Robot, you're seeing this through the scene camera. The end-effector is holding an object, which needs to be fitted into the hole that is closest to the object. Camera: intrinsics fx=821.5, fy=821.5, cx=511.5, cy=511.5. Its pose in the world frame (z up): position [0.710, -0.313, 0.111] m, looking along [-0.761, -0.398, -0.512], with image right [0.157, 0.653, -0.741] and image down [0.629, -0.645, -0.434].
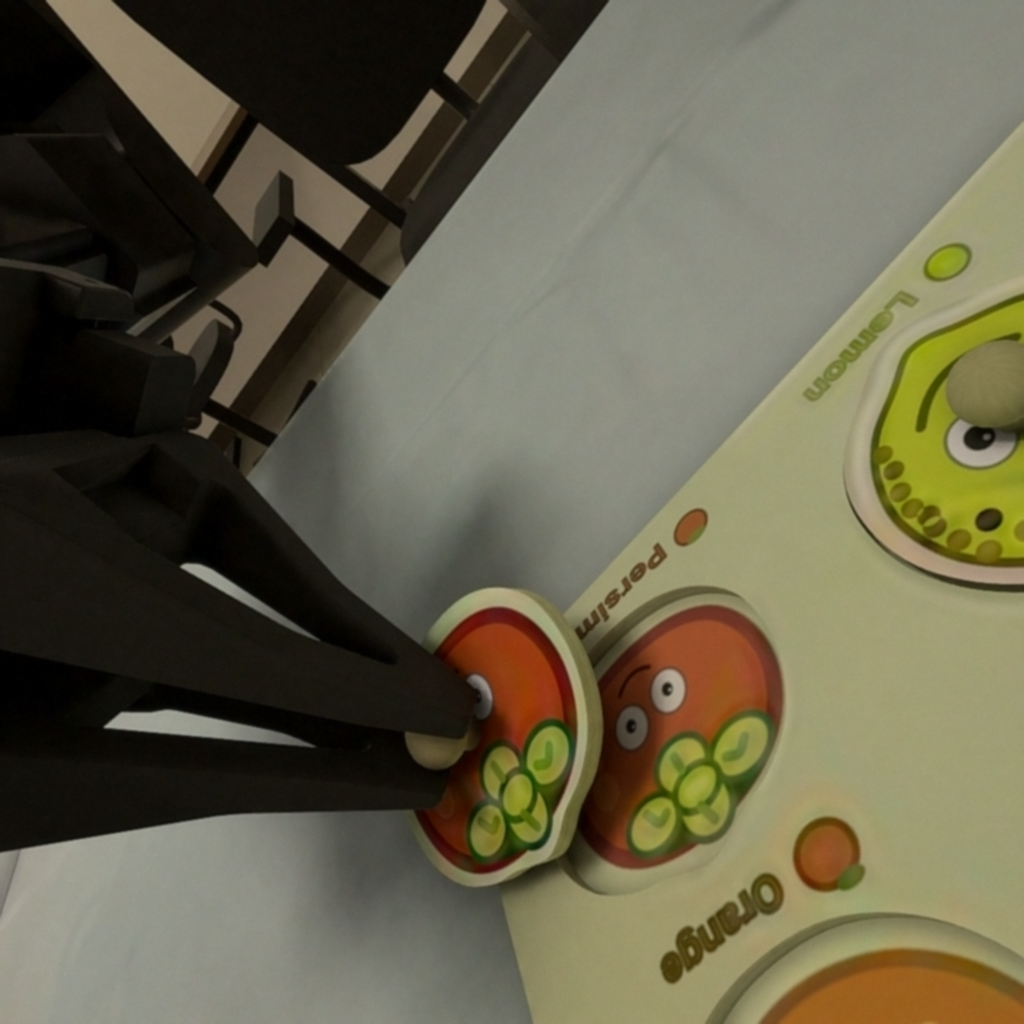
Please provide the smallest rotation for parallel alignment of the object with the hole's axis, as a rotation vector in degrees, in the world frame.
[-7, -20, 0]
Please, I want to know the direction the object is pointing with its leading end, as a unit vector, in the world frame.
[-0.35, 0.12, -0.93]
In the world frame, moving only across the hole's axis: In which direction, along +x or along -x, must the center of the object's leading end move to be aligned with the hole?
+x
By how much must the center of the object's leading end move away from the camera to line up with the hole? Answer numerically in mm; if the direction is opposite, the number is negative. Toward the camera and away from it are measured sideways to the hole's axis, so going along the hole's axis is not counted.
-21.5
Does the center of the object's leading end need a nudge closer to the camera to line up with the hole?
yes
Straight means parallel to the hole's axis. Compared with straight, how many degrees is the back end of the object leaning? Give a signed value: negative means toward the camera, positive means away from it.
-11°
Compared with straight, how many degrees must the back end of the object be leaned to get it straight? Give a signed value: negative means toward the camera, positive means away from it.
+11°
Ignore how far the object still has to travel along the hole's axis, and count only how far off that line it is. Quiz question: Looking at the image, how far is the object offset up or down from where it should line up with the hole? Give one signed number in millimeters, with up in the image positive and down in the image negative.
-10.6 mm
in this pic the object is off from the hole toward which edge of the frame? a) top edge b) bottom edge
b
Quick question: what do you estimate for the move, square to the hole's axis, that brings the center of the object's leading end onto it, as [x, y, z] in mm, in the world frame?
[8.9, 22.3, 0.0]
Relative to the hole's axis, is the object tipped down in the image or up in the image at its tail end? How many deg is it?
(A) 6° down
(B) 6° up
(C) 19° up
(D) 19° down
D
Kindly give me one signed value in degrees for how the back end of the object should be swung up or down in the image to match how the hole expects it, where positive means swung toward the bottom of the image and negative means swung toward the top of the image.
-19°
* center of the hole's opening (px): [646, 730]
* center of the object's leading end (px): [494, 733]
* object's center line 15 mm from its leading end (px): [429, 740]
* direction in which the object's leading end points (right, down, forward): [0.71, 0.10, 0.69]
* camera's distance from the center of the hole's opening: 14.6 cm
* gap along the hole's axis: 13.5 mm
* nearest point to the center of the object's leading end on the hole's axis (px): [591, 705]
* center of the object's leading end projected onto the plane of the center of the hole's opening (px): [548, 754]
